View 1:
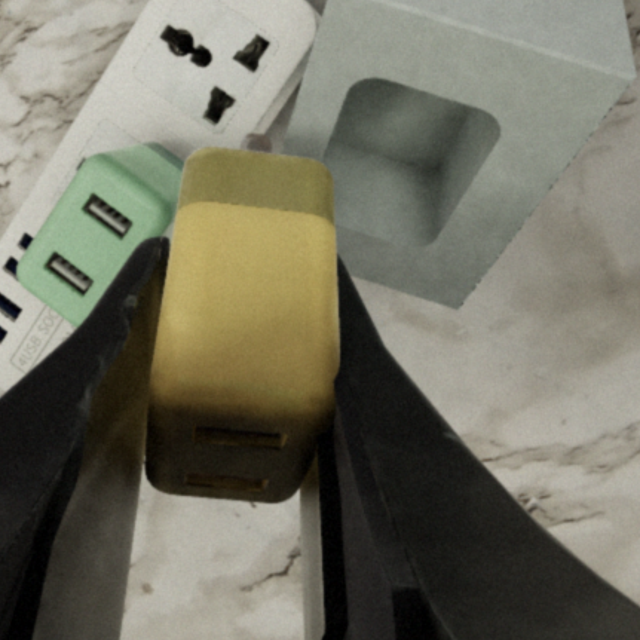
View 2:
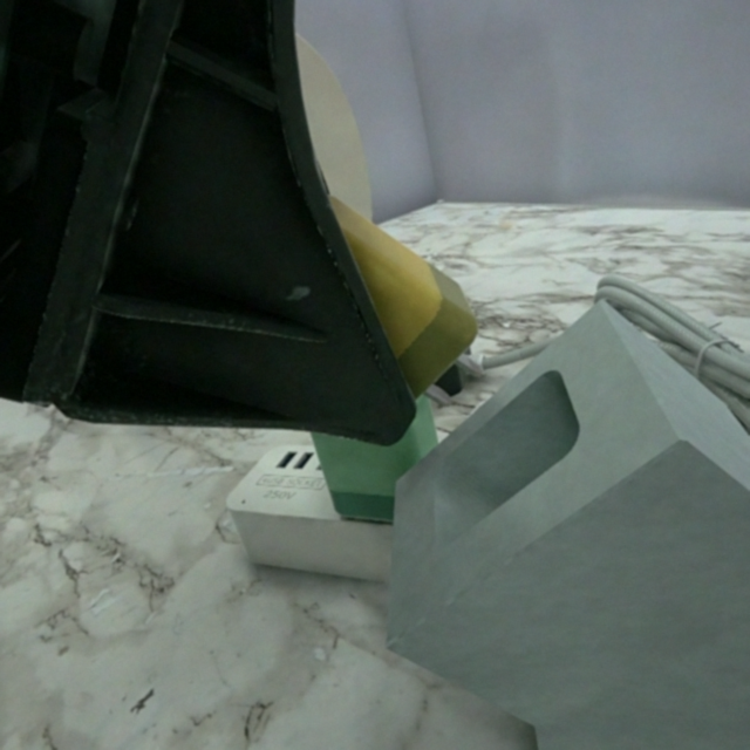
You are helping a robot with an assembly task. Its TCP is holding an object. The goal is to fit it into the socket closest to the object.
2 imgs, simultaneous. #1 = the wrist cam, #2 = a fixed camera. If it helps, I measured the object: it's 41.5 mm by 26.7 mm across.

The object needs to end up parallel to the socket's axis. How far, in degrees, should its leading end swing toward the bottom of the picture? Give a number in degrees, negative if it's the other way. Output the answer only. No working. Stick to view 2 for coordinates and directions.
+5
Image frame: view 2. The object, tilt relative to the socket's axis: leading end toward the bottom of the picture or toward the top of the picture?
up
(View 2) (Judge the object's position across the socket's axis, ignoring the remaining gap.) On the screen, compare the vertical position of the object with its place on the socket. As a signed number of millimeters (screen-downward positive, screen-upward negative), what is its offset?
-9.8 mm
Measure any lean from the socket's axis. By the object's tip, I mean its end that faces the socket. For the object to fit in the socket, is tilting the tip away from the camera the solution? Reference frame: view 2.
No
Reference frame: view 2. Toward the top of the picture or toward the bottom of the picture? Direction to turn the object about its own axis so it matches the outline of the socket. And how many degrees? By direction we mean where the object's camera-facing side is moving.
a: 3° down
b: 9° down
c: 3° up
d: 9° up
a
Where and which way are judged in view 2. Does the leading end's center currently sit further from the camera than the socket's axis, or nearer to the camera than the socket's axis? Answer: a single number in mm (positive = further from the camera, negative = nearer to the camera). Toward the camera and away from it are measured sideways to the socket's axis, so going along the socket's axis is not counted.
+27.7
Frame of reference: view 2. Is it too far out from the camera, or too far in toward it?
Too far out from the camera, 27.7 mm.
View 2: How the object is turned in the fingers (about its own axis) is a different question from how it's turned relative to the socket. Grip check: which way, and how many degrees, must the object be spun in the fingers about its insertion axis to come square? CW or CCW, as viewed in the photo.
CCW 6°
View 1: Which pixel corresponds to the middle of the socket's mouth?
[395, 171]
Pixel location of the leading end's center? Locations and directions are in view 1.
[252, 156]
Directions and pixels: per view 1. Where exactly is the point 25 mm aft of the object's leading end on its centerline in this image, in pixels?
[246, 255]
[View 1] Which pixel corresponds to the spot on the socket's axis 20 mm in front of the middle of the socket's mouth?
[382, 246]
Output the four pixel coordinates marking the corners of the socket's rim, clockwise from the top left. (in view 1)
[355, 69], [511, 118], [426, 253], [301, 213]
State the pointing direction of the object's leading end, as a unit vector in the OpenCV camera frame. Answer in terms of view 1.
[0.04, -0.72, 0.69]
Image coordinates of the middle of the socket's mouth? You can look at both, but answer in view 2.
[496, 456]
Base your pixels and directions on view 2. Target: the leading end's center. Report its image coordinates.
[464, 386]
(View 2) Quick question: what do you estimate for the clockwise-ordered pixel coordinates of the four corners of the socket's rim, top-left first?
[433, 468], [556, 361], [585, 441], [435, 555]
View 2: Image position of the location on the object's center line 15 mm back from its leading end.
[424, 363]
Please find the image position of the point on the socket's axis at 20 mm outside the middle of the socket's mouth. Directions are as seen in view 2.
[432, 412]
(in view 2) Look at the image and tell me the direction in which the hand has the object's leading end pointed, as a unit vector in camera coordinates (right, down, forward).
[0.78, 0.43, 0.45]
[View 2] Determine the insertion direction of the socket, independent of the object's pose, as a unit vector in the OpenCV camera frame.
[0.79, 0.54, 0.28]
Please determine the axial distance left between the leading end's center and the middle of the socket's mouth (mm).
4.9 mm
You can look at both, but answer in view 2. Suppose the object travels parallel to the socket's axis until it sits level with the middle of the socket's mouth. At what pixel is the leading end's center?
[477, 396]
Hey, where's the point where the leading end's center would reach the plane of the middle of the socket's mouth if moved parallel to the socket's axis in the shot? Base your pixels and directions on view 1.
[258, 140]
